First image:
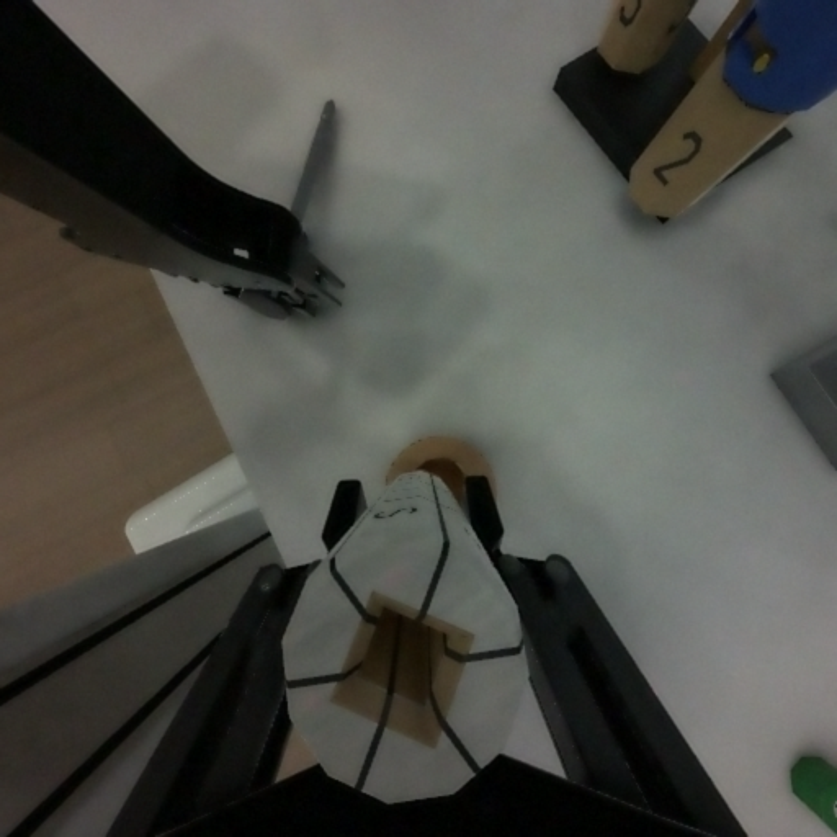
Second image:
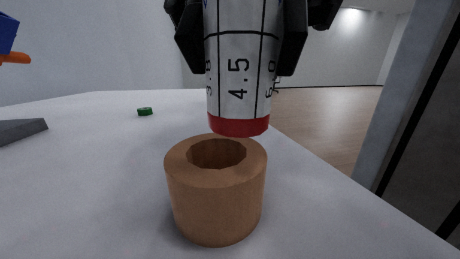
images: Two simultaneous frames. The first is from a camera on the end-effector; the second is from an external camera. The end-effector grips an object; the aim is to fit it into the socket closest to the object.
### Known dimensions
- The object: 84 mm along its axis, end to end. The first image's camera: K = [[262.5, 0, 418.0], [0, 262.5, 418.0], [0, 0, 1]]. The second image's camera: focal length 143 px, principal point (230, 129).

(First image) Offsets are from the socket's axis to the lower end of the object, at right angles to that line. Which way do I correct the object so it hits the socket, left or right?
right

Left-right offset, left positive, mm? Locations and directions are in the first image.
11.3 mm

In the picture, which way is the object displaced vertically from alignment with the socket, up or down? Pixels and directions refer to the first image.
Down

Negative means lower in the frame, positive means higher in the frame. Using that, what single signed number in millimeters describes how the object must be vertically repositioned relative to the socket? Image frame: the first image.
+2.4 mm
